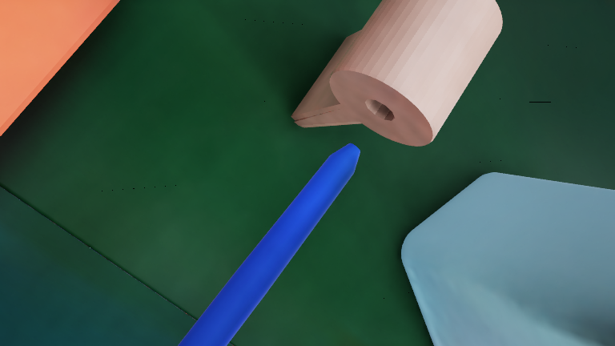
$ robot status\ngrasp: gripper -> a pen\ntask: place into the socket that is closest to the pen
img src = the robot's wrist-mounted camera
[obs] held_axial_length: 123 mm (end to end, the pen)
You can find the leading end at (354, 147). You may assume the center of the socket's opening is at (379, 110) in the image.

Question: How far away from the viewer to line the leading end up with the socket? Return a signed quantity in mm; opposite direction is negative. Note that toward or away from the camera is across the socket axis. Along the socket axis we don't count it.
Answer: -1.7

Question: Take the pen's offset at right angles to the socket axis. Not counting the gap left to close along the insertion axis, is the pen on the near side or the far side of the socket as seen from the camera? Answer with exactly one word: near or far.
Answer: far

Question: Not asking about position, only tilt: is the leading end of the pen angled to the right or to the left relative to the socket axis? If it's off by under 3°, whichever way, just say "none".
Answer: right

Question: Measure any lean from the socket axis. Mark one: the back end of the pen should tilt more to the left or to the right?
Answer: right

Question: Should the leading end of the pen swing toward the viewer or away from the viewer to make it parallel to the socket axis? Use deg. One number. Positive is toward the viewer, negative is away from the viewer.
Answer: 1

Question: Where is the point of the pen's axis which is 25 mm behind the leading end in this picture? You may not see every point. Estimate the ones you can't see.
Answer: (285, 237)

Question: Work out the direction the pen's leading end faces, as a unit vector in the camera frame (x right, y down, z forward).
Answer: [0.60, -0.76, 0.26]

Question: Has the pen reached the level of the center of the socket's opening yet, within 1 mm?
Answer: no

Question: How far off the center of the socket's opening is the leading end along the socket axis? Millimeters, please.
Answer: 10.0 mm

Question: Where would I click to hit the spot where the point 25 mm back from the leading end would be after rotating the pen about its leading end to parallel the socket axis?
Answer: (292, 242)

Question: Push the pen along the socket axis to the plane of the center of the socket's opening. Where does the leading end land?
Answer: (377, 112)
